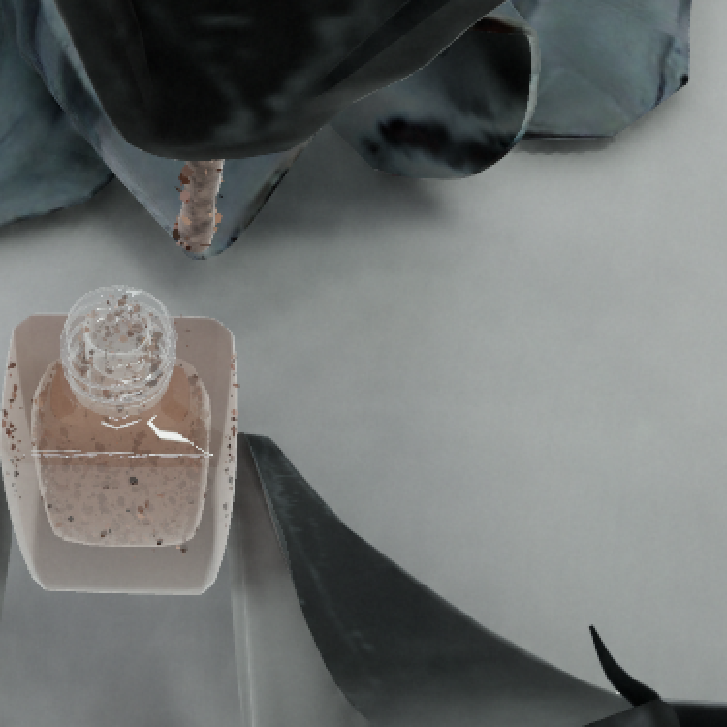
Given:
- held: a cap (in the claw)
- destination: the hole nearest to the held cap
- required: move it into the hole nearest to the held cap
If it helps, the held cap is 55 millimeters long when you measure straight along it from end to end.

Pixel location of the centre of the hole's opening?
[117, 325]
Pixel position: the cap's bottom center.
[191, 240]
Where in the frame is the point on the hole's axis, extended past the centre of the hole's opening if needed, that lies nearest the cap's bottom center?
[117, 280]
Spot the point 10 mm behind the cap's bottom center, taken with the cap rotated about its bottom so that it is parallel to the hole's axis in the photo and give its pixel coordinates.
[196, 168]
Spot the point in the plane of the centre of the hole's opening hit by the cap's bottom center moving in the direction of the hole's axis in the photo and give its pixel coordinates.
[187, 286]
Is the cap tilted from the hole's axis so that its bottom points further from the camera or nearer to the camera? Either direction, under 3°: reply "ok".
further
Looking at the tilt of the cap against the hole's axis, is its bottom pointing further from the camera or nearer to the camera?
further
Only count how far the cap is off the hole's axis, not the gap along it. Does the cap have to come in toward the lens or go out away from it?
in
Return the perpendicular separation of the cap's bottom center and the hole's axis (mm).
9
